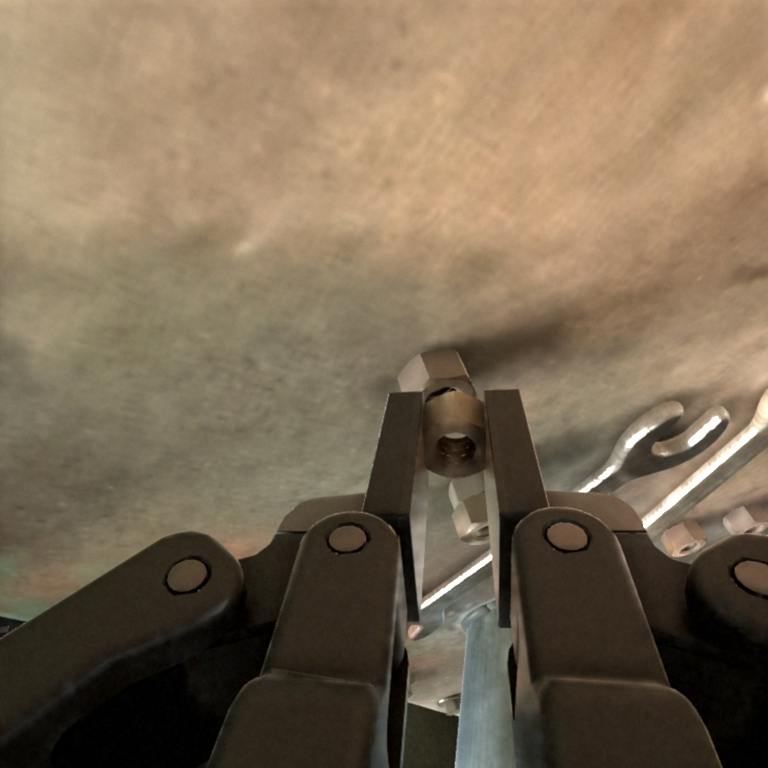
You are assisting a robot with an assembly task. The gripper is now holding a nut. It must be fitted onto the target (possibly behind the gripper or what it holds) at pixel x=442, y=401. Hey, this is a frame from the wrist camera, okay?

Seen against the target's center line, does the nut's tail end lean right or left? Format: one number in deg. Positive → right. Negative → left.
-13
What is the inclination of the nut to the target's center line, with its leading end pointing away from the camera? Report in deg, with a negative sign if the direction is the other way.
18
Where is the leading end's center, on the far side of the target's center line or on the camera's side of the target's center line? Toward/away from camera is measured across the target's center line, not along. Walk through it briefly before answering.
Leading end at (455, 421), target at (442, 401)
Gap along the axis ≈ 8.2 mm
Pushed straight on, it lands at (442, 391)
Its miss has a component of 9.6 px towards the camera
Scale that way ≈ 2.87 px/mm
Offset = 9.6 / 2.87 = 3.3 mm
So: Camera's side
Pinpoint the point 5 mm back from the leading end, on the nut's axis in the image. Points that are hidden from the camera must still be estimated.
(455, 438)
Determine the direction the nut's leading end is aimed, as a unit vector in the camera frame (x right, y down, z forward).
[0.10, -0.58, 0.81]
